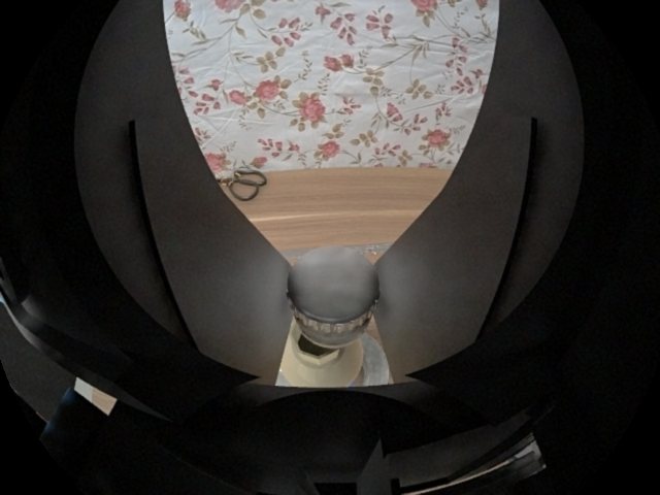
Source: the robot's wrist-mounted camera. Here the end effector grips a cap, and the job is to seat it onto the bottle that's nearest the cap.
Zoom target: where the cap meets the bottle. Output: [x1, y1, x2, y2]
[250, 260, 410, 420]
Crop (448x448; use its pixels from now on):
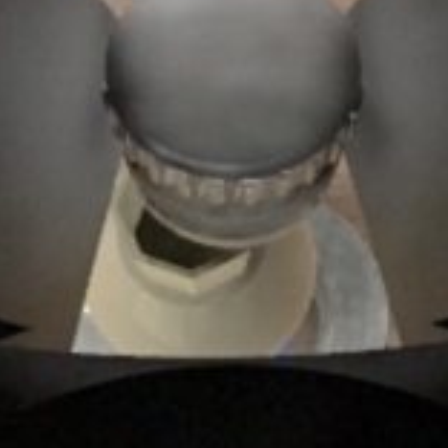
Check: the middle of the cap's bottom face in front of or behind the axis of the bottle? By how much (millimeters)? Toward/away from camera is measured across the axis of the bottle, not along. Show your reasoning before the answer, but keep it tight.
Bottom at (232, 150), bottle at (187, 201)
Gap along the axis ≈ 14.6 mm
Pushed straight on, it lands at (231, 176)
Its miss has a component of 21.6 px away from the viewer
Scale that way ≈ 5.33 px/mm
Offset = 21.6 / 5.33 = 4.1 mm
Answer: Behind, 4.1 mm
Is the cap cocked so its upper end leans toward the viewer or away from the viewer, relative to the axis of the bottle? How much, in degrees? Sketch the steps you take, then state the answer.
If it were straight, the cap would be seen about 19° from end-on
It's seen about 24° from end-on
Its upper end leans 24 - 19 = 5° away from the viewer, so its bottom points toward the viewer
Answer: Away, 5°
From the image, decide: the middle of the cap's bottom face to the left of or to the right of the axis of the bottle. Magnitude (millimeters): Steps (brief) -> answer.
Bottom at (232, 150), bottle at (187, 201)
Gap along the axis ≈ 14.6 mm
Pushed straight on, it lands at (231, 176)
Its miss has a component of 46.3 px to the right
Scale that way ≈ 5.6 px/mm
Offset = 46.3 / 5.6 = 8.3 mm
Answer: Right, 8.3 mm
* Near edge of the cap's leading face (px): (243, 248)
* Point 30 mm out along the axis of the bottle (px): (175, 146)
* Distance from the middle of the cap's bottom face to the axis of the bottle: 9.2 mm
